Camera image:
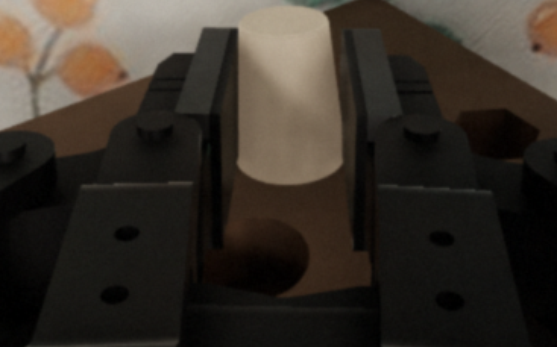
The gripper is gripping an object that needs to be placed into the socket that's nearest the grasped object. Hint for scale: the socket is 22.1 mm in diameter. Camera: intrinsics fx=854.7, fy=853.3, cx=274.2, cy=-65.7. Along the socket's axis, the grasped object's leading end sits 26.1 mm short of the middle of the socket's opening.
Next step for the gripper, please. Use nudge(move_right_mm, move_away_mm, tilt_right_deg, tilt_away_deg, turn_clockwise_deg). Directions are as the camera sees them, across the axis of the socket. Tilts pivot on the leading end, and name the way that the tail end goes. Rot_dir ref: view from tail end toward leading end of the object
nudge(-8.3, 2.9, 0, -9, 0)
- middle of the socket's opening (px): [254, 256]
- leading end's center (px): [290, 156]
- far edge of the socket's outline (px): [252, 217]
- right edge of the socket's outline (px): [309, 252]
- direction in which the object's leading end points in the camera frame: [0.05, 0.97, 0.26]
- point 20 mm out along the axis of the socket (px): [247, 176]
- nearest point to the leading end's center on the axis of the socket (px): [245, 149]
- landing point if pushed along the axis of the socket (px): [296, 264]
